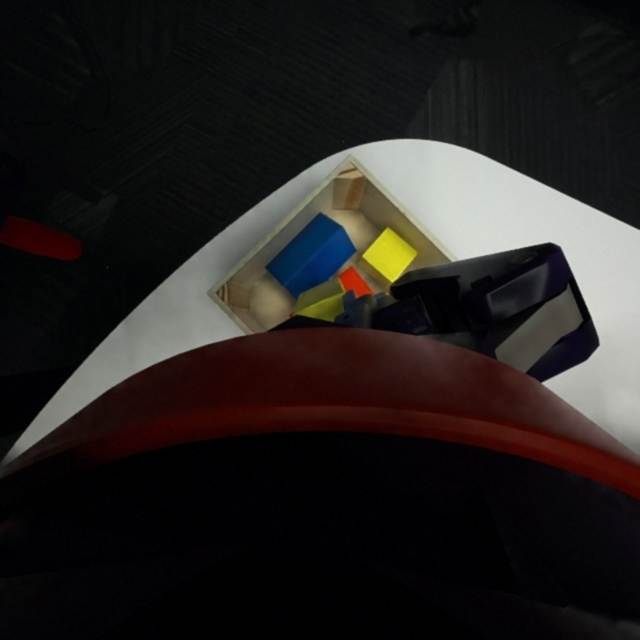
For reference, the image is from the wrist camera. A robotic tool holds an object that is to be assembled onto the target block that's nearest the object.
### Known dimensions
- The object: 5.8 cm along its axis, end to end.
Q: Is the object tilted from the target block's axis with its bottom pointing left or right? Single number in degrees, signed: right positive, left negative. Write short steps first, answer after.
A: Bottom at [327, 304]
30 mm back along its center line: [328, 314]
If it were straight, that would be at [328, 300]
The difference has a component of 0.1 px right
At about 1.71 px/mm, that's 0.1 / 1.71 = 0.1 mm
Its top leans asin(0.1 / 30) = 0° that way
=> 0
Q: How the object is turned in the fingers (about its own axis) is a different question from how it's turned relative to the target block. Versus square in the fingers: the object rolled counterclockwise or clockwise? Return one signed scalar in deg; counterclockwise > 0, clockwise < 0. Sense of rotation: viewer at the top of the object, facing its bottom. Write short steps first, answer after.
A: Across its bottom, its midline runs from [308, 313] to [347, 295]
Square in the fingers, that would run from [309, 314] to [346, 293]
So it's rolled about 5° clockwise
=> -5
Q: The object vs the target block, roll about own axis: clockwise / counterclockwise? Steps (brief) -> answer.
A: Across its bottom, its midline runs from [308, 313] to [347, 295]
Matched to the target block, that would run from [311, 317] to [344, 290]
So it's rolled about 13° clockwise
=> clockwise
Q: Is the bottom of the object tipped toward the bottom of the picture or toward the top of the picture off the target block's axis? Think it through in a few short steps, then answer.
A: Bottom at [327, 304]
30 mm back along its center line: [328, 314]
If it were straight, that would be at [328, 300]
The difference has a component of 14.1 px toward the bottom of the picture
At about 1.71 px/mm, that's 14.1 / 1.71 = 8.2 mm
Its top leans asin(8.2 / 30) = 16° that way, so its bottom points toward the top of the picture
=> up
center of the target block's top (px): [332, 306]
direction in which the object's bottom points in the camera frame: [0.01, -0.24, 0.97]
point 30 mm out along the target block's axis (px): [333, 302]
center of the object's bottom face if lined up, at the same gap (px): [332, 304]
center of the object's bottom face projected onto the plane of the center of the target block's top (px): [327, 306]
